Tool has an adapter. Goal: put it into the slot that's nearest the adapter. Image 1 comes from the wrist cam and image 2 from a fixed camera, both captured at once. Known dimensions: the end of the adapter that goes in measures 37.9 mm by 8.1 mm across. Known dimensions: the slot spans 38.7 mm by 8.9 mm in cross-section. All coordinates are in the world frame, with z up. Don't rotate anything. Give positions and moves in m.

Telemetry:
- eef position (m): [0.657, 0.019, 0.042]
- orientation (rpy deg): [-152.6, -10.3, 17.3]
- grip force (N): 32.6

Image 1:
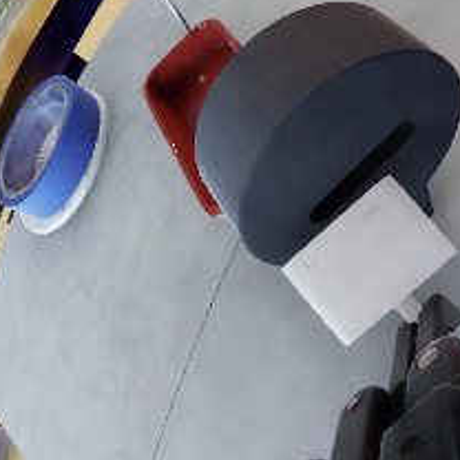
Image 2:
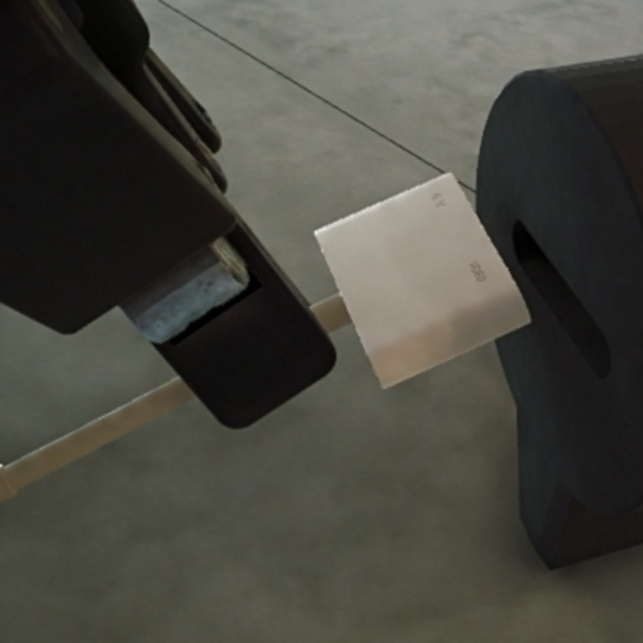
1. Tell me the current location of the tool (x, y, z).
[0.657, 0.019, 0.042]
